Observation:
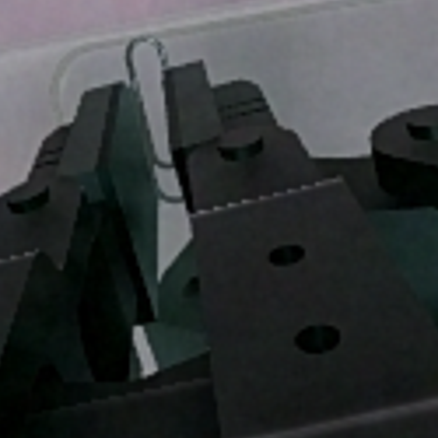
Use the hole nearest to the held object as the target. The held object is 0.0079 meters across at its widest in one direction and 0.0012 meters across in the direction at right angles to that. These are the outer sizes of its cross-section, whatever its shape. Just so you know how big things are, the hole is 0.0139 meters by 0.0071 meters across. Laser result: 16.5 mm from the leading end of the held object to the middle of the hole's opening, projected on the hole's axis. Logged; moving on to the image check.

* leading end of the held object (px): (180, 203)
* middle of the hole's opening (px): (221, 282)
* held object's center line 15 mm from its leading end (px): (158, 115)
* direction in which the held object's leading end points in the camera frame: [0.25, 0.97, -0.01]
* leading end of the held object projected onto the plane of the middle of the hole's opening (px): (210, 290)
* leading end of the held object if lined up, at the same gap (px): (191, 195)
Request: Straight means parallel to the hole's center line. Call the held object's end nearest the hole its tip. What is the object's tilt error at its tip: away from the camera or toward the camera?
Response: The tip is off by 12.2° toward the camera.
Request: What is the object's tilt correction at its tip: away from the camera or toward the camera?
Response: The tip needs 12.2° away from the camera.
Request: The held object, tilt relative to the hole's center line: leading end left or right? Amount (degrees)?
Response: 4.5° left
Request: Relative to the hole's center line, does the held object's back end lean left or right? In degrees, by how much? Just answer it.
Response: 4.5° right
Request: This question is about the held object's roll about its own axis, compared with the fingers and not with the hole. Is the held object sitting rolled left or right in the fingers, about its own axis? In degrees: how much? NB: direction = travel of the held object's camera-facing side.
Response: Can't tell exactly from this view: probably between 2.0° right and 36.0° right. I'd look again from closer, or from another side.
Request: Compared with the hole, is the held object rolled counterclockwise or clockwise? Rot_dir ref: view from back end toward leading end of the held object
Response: counterclockwise
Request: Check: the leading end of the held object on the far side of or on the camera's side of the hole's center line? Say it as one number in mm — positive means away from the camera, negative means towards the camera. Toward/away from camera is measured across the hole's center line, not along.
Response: -1.6
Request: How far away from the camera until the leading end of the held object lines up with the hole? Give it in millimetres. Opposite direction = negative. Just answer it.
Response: 1.6
